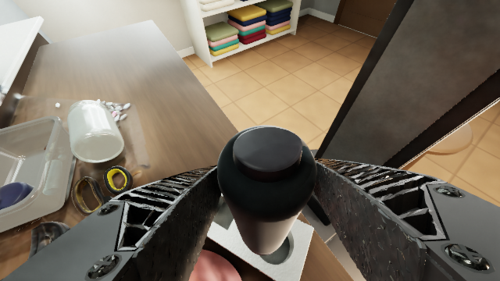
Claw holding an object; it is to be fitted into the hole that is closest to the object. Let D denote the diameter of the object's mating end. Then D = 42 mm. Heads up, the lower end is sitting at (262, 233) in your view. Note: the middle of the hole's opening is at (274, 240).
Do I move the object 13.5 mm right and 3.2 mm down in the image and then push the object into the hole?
No. Swing the object's top 7° down in the image, pivoting on its lower end. Then make that move, and guide it straight in.
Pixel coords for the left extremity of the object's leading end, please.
(243, 233)
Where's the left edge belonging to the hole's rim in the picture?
(254, 240)
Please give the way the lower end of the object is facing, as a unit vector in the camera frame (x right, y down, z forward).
[0.04, 0.69, 0.73]
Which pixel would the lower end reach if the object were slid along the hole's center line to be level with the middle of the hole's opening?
(261, 237)
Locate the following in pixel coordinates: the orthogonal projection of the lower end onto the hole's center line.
(276, 237)
